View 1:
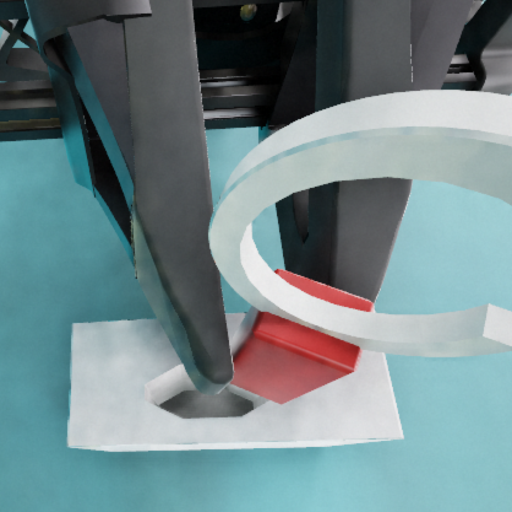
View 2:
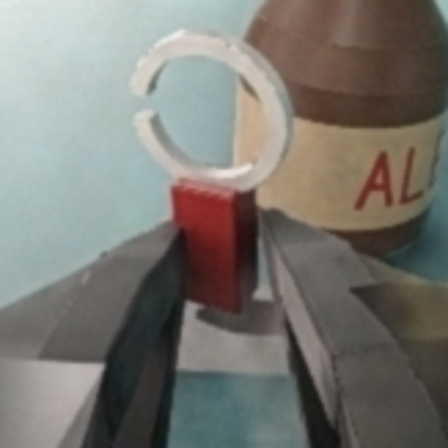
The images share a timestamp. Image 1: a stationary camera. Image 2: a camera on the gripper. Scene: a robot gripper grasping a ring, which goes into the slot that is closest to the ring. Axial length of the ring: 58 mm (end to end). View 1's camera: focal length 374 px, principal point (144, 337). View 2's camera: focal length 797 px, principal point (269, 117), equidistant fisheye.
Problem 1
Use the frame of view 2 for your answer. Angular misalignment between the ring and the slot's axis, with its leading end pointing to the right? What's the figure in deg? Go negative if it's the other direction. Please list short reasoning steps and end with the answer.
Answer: Leading end at (219, 295)
50 mm back along its center line: (206, 73)
If it were straight, that would be at (232, 73)
The difference has a component of 25.5 px to the left
At about 5.64 px/mm, that's 25.5 / 5.64 = 4.5 mm
Its upper end leans asin(4.5 / 50) = 5° that way, so its leading end points to the right
Answer: 5
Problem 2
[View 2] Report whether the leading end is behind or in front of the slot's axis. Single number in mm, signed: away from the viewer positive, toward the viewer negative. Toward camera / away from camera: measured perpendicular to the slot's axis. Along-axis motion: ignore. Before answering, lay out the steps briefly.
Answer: Leading end at (219, 295), slot at (263, 316)
Gap along the axis ≈ 7.7 mm
Pushed straight in, it lands at (218, 322)
Its miss has a component of 9.4 px toward the viewer
Scale that way ≈ 2.97 px/mm
Offset = 9.4 / 2.97 = 3.2 mm
Answer: -3.2
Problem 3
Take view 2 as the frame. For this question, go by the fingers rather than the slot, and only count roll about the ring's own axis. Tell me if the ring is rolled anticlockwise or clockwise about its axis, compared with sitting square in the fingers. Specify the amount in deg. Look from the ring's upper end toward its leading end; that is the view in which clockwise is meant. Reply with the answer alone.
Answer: 26 degrees clockwise
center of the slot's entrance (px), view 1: (209, 389)
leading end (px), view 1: (258, 368)
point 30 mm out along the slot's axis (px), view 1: (217, 353)
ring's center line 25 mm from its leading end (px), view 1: (305, 325)
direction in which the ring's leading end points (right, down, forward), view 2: [0.02, 0.90, 0.44]
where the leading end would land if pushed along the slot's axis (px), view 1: (253, 376)
